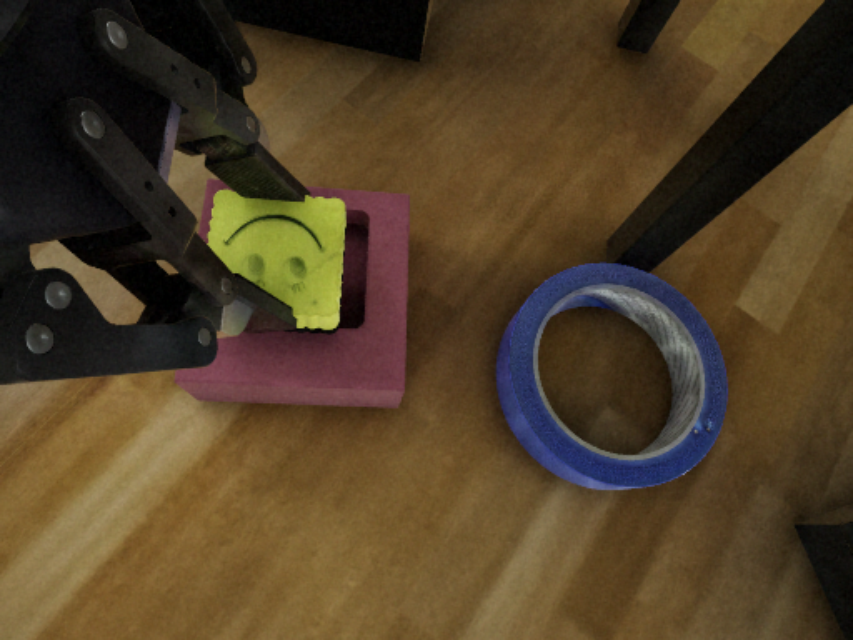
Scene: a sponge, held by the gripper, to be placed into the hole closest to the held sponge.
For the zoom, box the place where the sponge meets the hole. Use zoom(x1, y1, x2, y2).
zoom(150, 20, 520, 390)
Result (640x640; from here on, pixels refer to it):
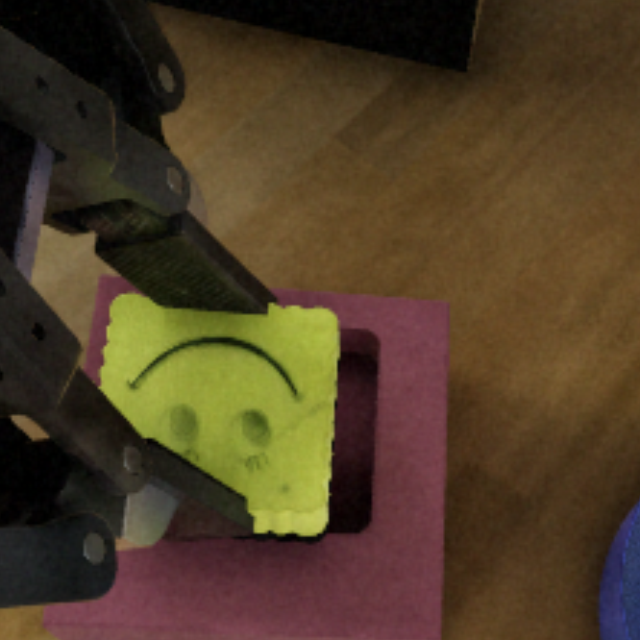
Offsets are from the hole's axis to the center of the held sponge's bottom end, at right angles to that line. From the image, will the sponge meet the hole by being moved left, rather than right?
No
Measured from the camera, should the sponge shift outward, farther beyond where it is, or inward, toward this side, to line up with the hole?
Outward
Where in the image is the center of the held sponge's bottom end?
(227, 439)
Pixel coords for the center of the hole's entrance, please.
(261, 421)
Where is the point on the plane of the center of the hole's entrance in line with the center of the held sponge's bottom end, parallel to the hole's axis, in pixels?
(229, 446)
